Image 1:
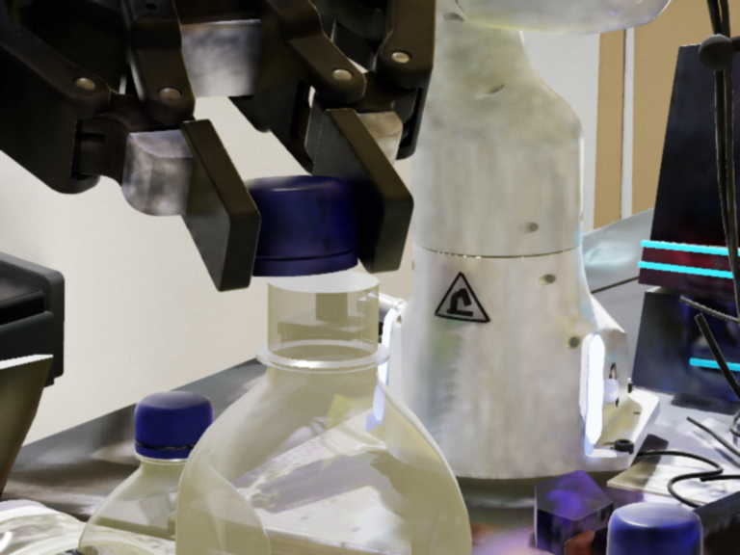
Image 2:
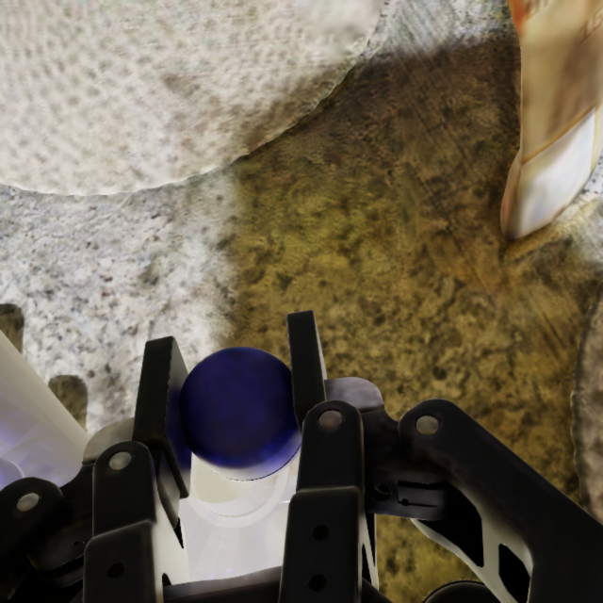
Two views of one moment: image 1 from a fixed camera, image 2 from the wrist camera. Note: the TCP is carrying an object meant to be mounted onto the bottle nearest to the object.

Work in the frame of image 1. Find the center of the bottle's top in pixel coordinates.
(323, 280)
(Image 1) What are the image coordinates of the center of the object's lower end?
(291, 266)
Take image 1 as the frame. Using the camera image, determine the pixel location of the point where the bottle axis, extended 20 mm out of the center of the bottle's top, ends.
(323, 195)
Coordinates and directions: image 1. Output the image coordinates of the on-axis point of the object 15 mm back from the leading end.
(288, 201)
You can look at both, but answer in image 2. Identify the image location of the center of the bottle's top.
(219, 452)
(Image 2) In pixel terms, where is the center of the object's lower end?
(250, 422)
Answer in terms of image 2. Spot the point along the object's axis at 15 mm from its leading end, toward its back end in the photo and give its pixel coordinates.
(239, 408)
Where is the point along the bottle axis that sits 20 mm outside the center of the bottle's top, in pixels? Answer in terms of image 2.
(199, 431)
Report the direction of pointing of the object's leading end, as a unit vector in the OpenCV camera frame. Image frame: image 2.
[0.11, 0.40, 0.91]
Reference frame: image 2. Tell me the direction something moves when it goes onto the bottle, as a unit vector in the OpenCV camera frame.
[0.14, 0.45, 0.88]
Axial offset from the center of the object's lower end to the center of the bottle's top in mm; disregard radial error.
5 mm
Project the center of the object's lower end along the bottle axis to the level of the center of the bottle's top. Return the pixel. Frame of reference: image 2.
(254, 428)
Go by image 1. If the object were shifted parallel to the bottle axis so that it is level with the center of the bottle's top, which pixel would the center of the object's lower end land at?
(291, 287)
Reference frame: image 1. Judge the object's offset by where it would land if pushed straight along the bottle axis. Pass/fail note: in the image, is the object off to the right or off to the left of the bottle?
Off to the left
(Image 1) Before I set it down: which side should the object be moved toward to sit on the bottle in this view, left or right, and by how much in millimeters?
Right, 7 millimeters
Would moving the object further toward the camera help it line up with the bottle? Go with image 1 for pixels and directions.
No
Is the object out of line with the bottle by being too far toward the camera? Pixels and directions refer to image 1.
Yes
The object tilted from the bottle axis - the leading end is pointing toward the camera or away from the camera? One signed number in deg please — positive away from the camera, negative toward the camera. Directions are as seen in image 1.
-3
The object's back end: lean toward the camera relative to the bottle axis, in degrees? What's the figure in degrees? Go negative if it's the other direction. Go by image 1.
-3
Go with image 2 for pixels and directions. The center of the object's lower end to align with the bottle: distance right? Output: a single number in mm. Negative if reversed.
-9
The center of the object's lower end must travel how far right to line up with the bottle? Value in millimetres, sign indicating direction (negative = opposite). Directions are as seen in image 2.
-9
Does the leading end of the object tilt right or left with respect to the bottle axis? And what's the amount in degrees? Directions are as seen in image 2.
2 deg left
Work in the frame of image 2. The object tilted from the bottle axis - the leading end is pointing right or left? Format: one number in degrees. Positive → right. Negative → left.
-2
